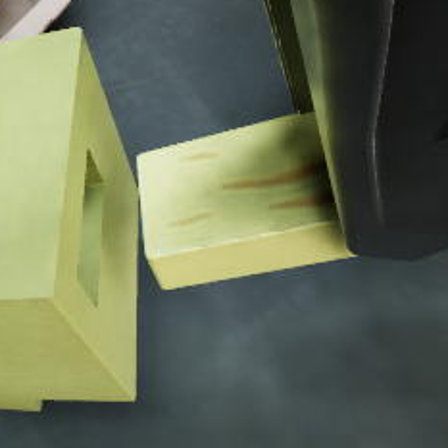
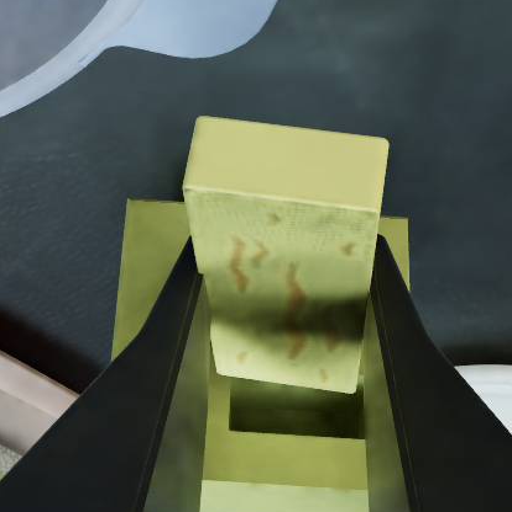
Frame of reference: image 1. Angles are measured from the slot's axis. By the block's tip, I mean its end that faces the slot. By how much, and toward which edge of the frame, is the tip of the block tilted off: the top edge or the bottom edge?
7.5° toward the bottom edge
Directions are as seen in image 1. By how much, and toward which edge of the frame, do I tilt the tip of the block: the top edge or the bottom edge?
7.5° toward the top edge
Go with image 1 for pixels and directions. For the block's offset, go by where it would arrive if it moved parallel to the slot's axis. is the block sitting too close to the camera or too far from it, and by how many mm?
too far from the camera, 6 mm
